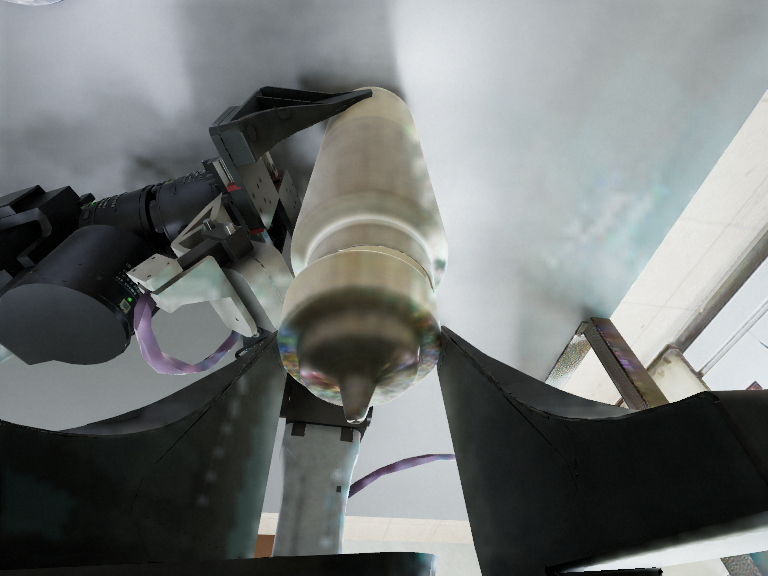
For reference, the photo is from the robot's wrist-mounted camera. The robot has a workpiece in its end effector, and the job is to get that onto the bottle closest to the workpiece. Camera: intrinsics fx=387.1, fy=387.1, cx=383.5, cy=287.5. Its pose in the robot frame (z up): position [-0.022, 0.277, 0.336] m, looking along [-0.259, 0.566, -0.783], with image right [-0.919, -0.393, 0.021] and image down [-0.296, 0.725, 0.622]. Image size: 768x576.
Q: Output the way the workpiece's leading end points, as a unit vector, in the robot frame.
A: [0.02, 0.00, -1.00]
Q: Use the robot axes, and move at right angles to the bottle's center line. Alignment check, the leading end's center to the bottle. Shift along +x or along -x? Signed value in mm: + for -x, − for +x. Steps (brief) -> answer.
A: Move right ≈ 3.2 mm, along [-0.94, -0.35, 0.00]
Move farther from the camera ≈ -2.6 mm, along [-0.35, 0.94, 0.00]
x: 3.2 × -0.94 + -2.6 × -0.35 = -2.1 mm
Answer: +2.1
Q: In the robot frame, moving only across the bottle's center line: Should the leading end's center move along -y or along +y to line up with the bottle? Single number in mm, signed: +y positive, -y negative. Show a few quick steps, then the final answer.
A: Move right ≈ 3.2 mm, along [-0.94, -0.35, 0.00]
Move farther from the camera ≈ -2.6 mm, along [-0.35, 0.94, 0.00]
y: 3.2 × -0.35 + -2.6 × 0.94 = -3.6 mm
Answer: -3.6
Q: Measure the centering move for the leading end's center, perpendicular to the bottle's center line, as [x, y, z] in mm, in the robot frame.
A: [-2.1, -3.6, 0.0]
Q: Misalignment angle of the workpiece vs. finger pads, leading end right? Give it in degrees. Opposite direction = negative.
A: 0
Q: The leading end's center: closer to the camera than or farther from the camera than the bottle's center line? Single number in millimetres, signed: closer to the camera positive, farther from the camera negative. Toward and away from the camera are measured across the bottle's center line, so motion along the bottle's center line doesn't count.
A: -2.6
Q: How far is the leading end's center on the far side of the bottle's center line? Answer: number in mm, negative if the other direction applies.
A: +2.6
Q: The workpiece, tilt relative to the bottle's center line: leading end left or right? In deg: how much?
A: 1 degree left
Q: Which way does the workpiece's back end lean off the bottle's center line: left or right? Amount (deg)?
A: 1 degree right
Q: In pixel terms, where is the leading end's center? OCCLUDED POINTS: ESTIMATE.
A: (360, 312)
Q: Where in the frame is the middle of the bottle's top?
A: (369, 299)
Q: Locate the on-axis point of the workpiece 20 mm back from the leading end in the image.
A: (360, 350)
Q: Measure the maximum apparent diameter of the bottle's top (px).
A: 132
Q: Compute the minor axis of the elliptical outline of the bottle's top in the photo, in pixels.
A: 102
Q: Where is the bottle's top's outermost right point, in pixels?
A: (435, 301)
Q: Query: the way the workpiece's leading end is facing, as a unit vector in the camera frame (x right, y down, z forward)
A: [-0.04, -0.63, 0.78]
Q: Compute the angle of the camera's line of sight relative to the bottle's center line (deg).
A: 40
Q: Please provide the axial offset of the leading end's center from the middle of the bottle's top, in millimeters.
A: 4.7
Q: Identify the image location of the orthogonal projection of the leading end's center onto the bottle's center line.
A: (369, 307)
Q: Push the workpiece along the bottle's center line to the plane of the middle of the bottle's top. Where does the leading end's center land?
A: (361, 304)
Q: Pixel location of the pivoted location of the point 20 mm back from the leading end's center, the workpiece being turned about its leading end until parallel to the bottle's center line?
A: (359, 350)
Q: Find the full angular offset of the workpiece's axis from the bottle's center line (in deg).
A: 1
